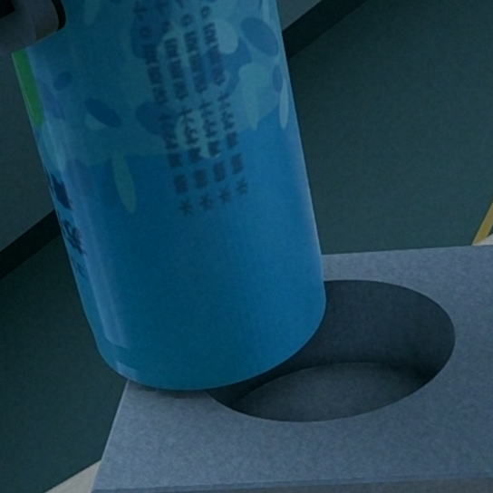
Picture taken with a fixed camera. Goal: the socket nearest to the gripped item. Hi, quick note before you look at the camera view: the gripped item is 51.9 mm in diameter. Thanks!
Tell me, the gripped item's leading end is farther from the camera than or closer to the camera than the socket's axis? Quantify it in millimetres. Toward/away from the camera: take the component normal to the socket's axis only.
farther, 13 mm
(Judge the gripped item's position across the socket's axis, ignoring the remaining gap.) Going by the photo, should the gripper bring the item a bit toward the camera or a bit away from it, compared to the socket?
A bit toward the camera, 13 mm.
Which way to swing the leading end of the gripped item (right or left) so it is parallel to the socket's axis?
left
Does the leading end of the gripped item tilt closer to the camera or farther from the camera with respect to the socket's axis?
farther
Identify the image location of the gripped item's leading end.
(210, 314)
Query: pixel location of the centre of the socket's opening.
(324, 346)
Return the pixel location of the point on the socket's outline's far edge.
(310, 282)
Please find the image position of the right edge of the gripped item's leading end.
(325, 292)
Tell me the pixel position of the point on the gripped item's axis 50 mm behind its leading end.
(165, 120)
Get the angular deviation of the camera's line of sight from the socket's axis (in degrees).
58 deg
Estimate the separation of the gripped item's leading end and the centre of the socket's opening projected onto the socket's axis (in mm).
5 mm
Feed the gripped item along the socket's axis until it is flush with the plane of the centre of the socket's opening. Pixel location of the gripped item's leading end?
(214, 333)
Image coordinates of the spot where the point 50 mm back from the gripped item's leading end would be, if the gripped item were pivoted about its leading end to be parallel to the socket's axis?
(172, 105)
